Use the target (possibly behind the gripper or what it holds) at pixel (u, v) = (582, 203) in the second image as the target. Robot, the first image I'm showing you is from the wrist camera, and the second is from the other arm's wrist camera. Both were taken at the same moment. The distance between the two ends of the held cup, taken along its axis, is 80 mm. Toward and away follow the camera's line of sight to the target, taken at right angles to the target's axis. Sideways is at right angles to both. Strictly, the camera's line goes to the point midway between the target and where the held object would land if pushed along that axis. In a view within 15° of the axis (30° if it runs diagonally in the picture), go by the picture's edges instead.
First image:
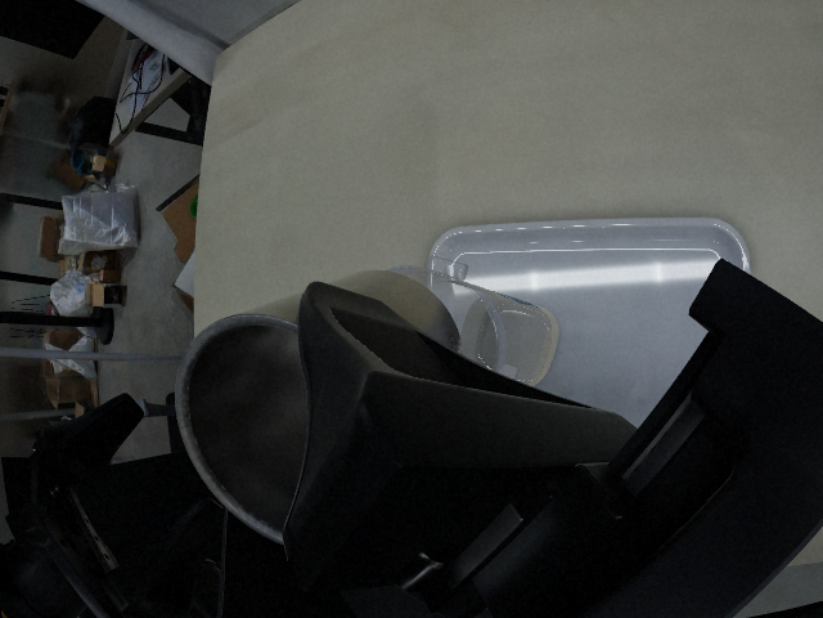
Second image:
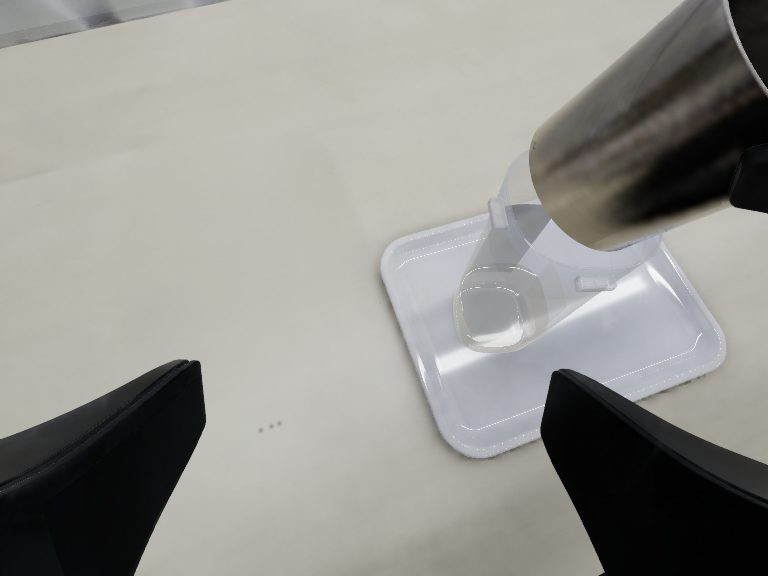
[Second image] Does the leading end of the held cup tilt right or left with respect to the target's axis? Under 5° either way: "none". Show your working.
Leading end at (590, 180)
50 mm back along its center line: (702, 113)
If it were straight, that would be at (660, 90)
The difference has a component of 48.1 px right
At about 2.97 px/mm, that's 48.1 / 2.97 = 16.2 mm
Its back end leans asin(16.2 / 50) = 19° that way, so its leading end points left
Answer: Left

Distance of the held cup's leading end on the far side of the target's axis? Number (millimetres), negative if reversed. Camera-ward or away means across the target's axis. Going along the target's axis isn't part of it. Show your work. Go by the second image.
The second image: leading end at (590, 180), target at (582, 203)
The first image: leading end at (379, 354), target at (411, 355)
Let g be the gap along the axis, d the offset away from the second image's camera, and s the offset to the right in the second image
s ≈ -3.6 mm
In the second image it looks 10.3 mm out along the axis: 0.69 g + 0.72 d + 0.01 s = 10.3
In the first image it looks 13.2 mm out along the axis: 0.5 g - 0.81 d - 0.3 s = 13.2
Solving: g = 18.6 mm, d = -3.5 mm
Answer: -3.5

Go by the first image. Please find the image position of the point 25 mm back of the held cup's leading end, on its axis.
(355, 375)

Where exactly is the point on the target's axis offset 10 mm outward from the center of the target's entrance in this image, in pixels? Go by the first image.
(399, 357)

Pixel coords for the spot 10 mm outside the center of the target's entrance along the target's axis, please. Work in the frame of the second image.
(592, 191)

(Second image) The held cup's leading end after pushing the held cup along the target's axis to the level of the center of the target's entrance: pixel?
(572, 203)

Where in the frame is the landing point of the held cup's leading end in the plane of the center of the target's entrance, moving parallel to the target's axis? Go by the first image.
(402, 351)

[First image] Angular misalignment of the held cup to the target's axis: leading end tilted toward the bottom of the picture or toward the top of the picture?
Up
